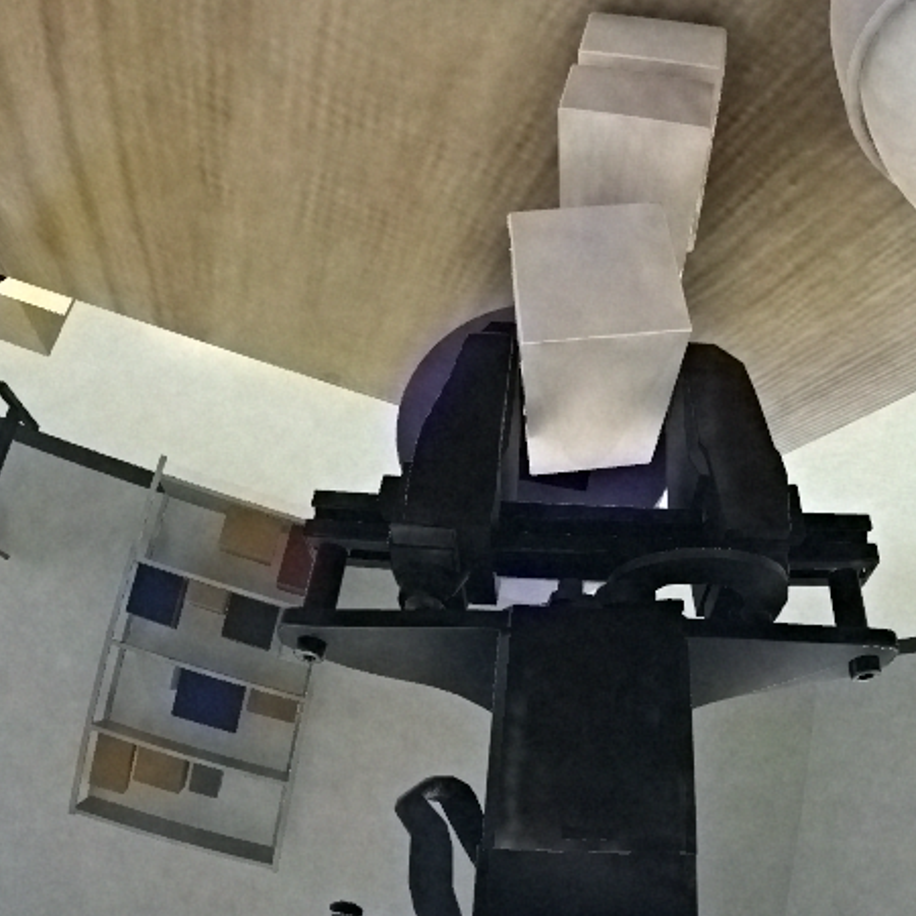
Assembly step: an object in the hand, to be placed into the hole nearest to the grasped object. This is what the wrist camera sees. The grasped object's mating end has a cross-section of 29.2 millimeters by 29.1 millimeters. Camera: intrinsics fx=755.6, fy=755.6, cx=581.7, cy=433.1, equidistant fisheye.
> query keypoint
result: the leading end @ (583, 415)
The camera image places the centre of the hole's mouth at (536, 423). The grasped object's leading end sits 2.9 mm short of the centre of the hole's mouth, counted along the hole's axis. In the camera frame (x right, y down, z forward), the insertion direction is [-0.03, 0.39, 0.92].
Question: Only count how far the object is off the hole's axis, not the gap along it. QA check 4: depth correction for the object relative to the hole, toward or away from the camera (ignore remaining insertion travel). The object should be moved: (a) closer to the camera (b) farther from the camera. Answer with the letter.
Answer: a
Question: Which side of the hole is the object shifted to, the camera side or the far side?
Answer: The far side, 1.0 mm.
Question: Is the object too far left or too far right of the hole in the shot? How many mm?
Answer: Right, 11.6 mm
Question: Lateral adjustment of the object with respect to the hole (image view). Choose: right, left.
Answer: Left
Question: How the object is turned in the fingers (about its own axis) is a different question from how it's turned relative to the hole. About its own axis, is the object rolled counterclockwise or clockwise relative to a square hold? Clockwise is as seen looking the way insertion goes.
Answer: counterclockwise
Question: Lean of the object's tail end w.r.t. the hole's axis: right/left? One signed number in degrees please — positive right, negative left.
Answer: 0
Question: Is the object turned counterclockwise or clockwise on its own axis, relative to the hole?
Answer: counterclockwise
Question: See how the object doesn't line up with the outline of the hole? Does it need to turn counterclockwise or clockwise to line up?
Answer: clockwise
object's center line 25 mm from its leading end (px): (587, 367)
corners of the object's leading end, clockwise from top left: (519, 369), (632, 358), (650, 463), (530, 476)
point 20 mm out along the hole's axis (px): (534, 387)
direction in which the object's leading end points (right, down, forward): [-0.03, 0.40, 0.92]
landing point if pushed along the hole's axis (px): (583, 420)
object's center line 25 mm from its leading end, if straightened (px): (587, 367)
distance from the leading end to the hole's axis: 11.7 mm
